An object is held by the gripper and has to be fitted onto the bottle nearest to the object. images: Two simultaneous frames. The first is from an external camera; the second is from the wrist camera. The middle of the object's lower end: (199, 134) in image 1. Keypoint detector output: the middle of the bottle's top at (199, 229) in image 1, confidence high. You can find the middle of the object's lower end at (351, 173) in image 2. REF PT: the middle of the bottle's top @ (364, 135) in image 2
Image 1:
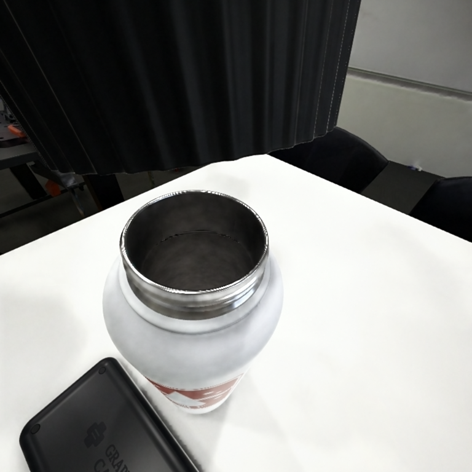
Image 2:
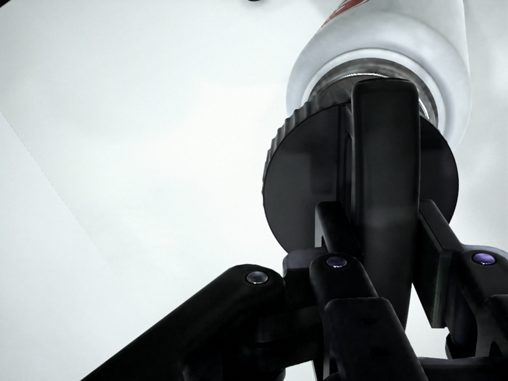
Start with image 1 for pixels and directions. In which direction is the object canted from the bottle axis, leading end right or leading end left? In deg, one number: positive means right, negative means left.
11
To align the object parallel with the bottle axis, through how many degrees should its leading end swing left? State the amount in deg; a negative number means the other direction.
11
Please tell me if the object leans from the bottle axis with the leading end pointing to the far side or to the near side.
Near side
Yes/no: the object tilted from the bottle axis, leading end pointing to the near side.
Yes
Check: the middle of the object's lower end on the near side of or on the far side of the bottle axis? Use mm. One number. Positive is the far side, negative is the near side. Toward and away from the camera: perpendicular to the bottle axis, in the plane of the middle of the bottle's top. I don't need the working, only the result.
0
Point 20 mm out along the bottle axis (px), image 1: (198, 186)
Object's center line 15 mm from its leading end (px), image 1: (185, 62)
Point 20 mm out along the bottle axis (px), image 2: (358, 154)
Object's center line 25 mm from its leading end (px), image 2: (361, 199)
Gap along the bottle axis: 36 mm
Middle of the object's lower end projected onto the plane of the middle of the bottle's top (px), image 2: (364, 135)
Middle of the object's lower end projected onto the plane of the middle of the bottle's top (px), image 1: (200, 229)
